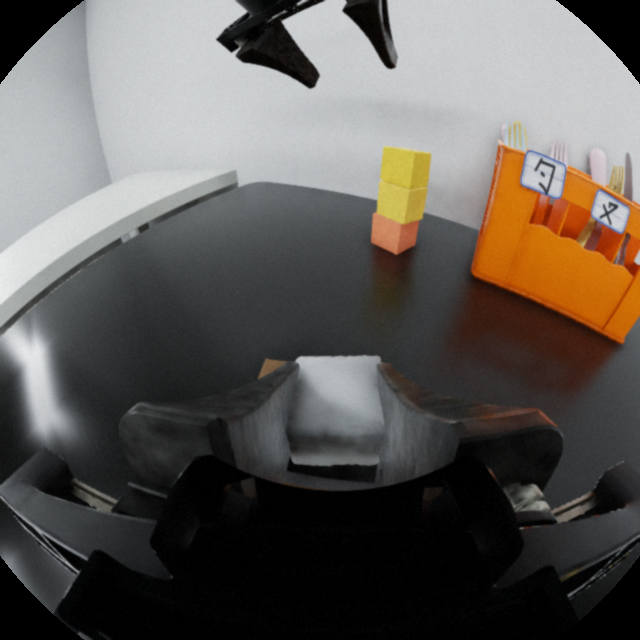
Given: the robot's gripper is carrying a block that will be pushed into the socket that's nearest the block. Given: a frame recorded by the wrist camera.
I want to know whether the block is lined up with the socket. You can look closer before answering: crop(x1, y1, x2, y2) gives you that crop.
crop(220, 320, 430, 530)
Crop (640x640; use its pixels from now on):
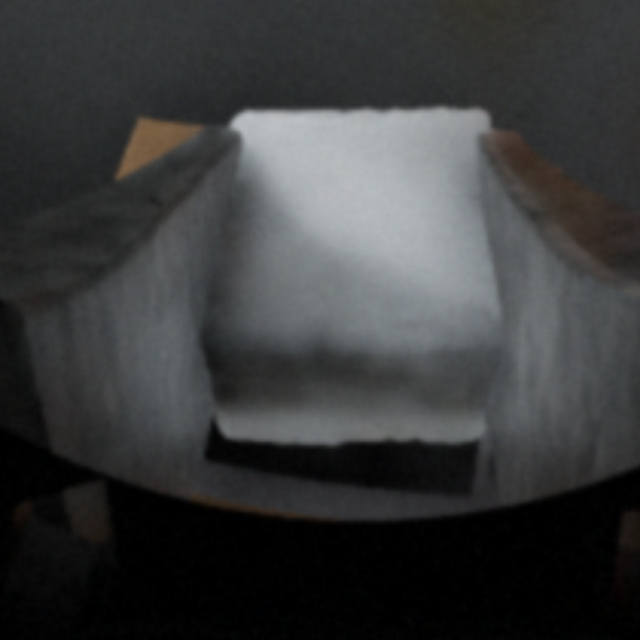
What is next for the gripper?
Tilt the block's rear end 6 degrees toward the viewer, pivoting on its lower end. Turn it 8 degrees clockwise, as seen from its rear end. Then guide it straight in.
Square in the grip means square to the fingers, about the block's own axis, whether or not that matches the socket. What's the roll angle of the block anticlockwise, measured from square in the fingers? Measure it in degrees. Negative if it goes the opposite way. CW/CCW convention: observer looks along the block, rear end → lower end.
0
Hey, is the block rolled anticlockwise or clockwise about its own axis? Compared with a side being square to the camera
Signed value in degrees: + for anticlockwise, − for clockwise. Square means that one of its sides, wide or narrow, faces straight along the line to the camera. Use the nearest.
0
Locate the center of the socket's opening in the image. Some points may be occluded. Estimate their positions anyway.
[354, 344]
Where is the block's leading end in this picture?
[352, 332]
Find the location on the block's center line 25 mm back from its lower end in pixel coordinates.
[353, 222]
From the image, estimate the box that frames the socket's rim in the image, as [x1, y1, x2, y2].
[176, 204, 506, 501]
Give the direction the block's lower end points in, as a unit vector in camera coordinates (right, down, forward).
[0.04, 0.79, 0.61]
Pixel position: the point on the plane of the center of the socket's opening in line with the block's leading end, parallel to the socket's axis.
[352, 337]
